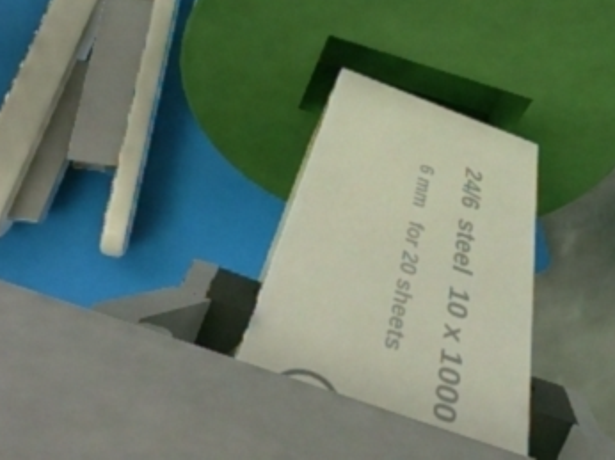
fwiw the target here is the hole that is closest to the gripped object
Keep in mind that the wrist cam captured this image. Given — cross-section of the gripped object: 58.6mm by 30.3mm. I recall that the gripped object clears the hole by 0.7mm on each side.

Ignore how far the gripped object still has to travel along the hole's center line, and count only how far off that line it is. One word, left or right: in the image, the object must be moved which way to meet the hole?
left
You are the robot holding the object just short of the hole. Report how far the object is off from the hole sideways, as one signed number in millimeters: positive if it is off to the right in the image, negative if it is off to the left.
+3.4 mm
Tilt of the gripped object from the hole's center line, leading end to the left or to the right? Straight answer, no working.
Right
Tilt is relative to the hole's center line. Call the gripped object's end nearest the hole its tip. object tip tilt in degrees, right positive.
4
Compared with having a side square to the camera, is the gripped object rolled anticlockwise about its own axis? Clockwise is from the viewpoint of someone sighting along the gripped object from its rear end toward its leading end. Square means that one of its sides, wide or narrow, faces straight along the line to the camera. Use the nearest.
No
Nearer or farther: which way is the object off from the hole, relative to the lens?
Farther
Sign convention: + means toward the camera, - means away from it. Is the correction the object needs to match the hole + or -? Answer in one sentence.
The correction is +.
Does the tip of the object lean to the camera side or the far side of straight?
It leans to the far side, by 9°.
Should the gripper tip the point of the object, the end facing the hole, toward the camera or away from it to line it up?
Toward the camera
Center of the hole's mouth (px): (414, 104)
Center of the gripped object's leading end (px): (422, 143)
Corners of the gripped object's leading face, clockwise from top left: (342, 66), (538, 144), (494, 213), (309, 143)
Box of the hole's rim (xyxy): [297, 34, 533, 164]
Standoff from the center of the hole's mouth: 8.0 mm
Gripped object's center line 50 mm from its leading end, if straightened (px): (407, 302)
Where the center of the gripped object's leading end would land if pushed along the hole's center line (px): (424, 122)
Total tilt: 10°
